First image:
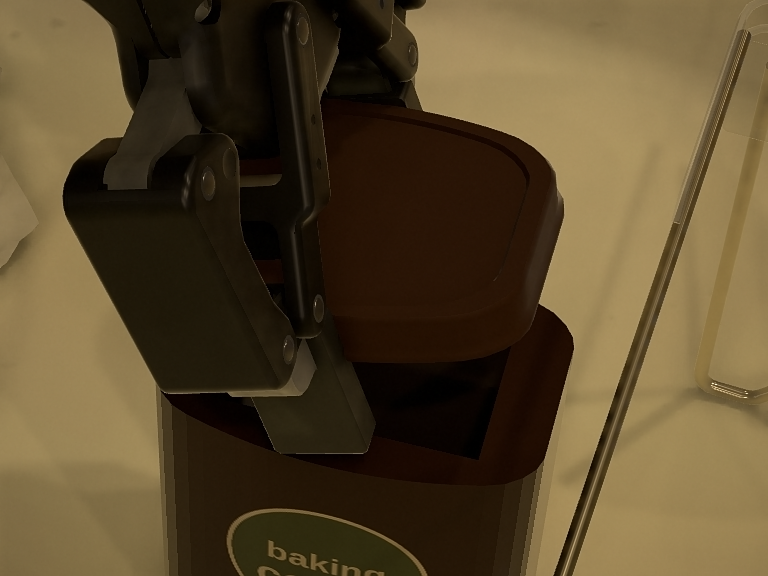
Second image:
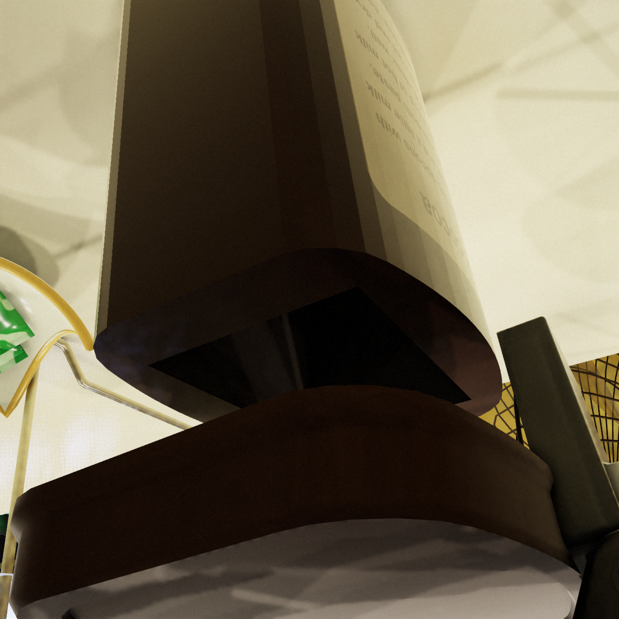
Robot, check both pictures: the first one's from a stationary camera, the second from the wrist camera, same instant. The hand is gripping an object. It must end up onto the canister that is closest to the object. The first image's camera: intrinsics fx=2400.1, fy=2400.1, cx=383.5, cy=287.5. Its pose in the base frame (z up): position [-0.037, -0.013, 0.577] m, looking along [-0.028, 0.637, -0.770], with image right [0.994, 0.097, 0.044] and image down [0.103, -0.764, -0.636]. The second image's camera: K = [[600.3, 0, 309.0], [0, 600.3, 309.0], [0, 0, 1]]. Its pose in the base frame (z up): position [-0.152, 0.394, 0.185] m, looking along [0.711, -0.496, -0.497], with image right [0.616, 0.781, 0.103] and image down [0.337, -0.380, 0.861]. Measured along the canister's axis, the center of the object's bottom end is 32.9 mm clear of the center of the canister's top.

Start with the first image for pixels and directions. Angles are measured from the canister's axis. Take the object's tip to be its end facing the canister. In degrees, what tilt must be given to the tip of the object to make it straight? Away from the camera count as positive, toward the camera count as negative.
+4.9°

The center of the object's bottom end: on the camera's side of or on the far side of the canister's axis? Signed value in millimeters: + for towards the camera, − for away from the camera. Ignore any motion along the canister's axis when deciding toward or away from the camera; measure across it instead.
-6.4

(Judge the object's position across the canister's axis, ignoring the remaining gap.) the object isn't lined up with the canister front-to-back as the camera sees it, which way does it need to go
forward, toward the camera

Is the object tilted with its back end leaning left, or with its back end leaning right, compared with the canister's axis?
left

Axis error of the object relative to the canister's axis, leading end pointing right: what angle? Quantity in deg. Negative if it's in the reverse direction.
6.6

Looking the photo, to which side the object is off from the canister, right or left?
Left

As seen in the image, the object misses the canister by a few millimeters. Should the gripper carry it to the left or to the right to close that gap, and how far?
To the right, 8.9 mm

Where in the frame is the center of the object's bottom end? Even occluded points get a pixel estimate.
(333, 242)

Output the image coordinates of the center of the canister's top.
(366, 357)

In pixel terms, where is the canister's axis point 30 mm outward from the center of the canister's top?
(371, 274)

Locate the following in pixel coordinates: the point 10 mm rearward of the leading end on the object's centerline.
(329, 210)

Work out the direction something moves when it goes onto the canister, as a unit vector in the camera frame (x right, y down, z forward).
[-0.04, 0.64, 0.77]

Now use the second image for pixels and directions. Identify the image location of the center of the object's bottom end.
(350, 544)

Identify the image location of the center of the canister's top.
(331, 384)

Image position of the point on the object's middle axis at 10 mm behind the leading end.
(358, 610)

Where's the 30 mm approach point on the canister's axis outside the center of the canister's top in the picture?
(351, 536)

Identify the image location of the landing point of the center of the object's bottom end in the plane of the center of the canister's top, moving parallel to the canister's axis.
(326, 363)

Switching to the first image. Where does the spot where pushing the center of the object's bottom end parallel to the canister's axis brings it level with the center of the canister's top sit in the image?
(329, 334)
